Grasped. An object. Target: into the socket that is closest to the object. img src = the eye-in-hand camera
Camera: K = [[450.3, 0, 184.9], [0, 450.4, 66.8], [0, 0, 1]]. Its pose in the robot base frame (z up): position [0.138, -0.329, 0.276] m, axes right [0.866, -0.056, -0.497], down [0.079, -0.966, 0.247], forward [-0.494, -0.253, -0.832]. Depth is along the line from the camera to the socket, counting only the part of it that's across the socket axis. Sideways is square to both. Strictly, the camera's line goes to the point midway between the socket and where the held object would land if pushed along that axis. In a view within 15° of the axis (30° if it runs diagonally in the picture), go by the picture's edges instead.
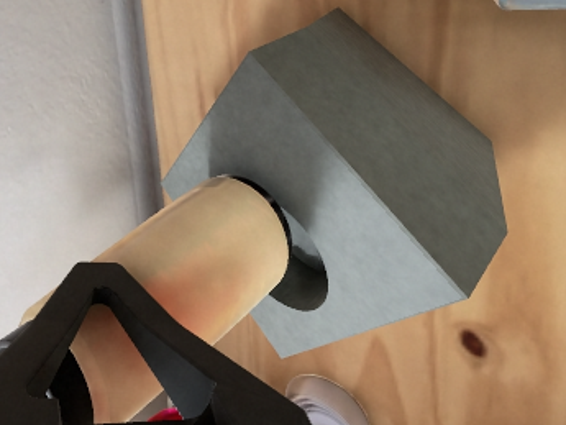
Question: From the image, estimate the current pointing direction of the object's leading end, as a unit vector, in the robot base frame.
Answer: [0.13, -0.10, -0.99]
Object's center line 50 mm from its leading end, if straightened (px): (156, 293)

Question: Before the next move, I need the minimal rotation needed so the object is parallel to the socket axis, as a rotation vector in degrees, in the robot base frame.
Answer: [11, -11, 3]

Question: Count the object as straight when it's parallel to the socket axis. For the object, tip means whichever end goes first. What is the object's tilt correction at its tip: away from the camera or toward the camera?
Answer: The tip needs 16° toward the camera.

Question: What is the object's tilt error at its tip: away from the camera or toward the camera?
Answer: The tip is off by 16° away from the camera.
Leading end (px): (240, 229)
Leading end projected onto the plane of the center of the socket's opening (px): (252, 219)
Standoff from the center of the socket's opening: 9.2 mm

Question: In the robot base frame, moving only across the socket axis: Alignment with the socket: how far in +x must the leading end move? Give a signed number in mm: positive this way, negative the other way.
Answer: 10.8
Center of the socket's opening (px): (273, 252)
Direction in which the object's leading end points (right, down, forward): [0.61, -0.14, 0.78]
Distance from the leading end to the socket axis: 17.5 mm
